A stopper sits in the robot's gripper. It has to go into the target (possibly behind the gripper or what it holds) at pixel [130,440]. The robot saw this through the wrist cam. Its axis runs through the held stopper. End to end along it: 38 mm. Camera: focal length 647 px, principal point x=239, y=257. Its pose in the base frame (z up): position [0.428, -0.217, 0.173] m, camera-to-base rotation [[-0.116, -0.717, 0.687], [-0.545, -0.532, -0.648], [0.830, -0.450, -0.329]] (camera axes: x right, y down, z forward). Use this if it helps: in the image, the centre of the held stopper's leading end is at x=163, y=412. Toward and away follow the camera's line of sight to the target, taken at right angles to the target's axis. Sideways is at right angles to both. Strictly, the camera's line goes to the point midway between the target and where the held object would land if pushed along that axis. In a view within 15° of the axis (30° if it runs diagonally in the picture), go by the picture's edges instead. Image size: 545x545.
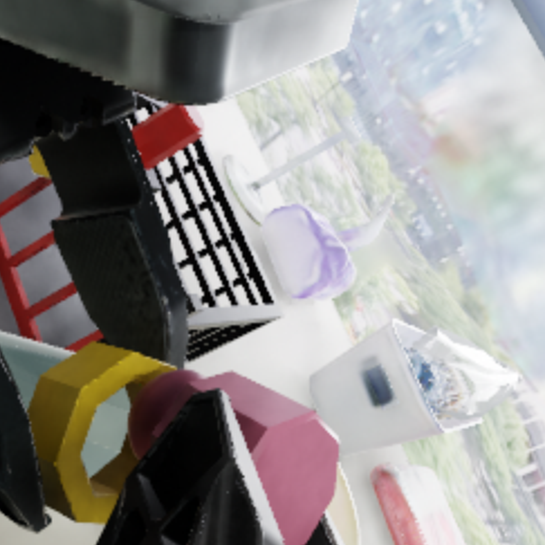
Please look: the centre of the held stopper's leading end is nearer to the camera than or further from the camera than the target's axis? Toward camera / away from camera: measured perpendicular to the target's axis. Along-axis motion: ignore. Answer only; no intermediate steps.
further
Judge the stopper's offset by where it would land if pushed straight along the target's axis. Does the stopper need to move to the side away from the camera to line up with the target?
No
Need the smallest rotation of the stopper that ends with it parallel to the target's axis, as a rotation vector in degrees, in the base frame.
[3, 10, 3]
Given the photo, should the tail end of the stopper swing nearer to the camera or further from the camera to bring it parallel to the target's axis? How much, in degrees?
further, 5°
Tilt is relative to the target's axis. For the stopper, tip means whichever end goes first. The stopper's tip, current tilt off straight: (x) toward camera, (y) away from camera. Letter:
y
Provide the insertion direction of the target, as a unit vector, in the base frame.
[0.58, 0.07, -0.81]
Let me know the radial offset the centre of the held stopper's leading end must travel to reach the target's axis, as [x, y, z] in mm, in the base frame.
[-6.6, 2.3, -4.5]
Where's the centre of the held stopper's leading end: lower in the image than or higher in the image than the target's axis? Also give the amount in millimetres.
higher, 7.6 mm
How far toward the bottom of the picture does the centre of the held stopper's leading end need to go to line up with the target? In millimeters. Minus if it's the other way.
7.6
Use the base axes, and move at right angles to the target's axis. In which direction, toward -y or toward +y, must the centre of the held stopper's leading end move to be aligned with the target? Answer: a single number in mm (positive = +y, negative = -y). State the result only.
2.3
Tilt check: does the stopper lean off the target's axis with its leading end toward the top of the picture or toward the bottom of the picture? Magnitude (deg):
up, 9°
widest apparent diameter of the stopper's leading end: 95 px
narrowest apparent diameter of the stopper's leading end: 67 px
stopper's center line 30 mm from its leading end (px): x=258, y=472
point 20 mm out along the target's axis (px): x=201, y=467
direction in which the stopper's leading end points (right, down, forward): [-0.66, -0.19, 0.72]
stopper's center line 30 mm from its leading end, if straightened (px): x=277, y=449
